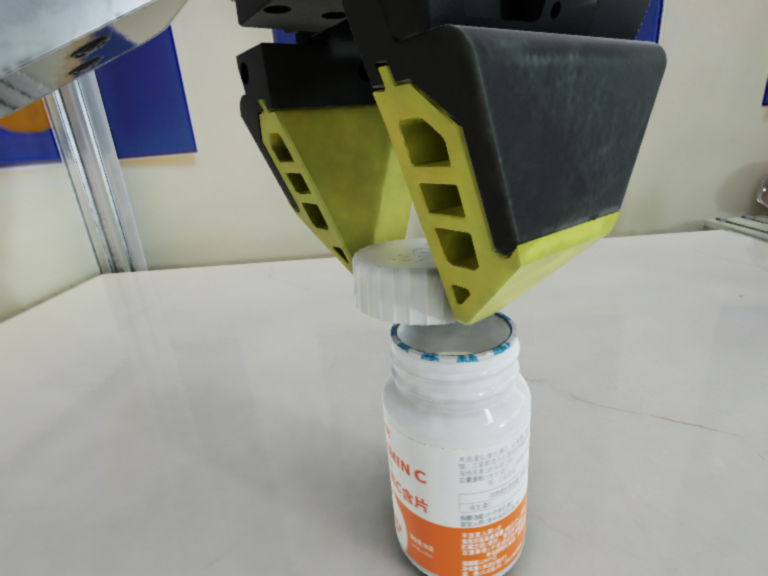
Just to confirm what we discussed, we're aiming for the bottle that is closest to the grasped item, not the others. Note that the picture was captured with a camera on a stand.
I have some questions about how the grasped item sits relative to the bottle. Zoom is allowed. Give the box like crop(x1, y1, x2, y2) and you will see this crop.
crop(290, 160, 600, 470)
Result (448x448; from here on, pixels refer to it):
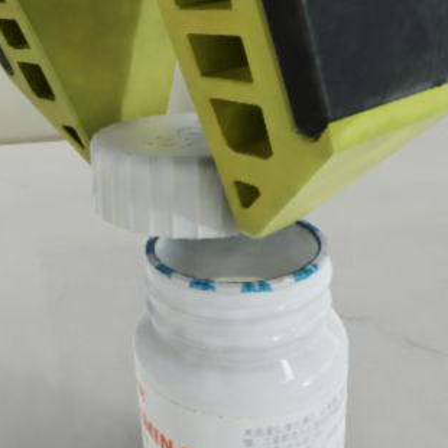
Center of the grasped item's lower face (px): [192, 201]
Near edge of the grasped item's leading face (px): [190, 240]
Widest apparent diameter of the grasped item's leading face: 200 px
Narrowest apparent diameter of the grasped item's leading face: 67 px
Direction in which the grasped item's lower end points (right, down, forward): [0.04, 0.95, 0.30]
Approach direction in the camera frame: [0.08, 0.94, 0.34]
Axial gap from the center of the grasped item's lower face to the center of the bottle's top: 4.2 mm
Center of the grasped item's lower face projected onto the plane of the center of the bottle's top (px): [192, 219]

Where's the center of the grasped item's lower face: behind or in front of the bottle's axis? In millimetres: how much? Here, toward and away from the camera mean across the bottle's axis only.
11.4 mm behind

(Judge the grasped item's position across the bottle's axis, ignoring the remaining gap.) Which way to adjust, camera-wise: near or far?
Near.

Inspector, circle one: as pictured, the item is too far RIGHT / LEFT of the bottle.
Left

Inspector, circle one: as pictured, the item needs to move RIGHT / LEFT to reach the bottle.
Right

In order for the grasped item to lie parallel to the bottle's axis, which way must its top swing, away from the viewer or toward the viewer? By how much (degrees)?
3° toward

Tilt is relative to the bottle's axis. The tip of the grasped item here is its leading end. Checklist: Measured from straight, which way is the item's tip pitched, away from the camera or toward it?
The tip is pitched 3° toward the camera.

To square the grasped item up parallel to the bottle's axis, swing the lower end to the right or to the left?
Right

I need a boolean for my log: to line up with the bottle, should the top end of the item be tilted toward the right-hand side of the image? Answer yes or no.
no
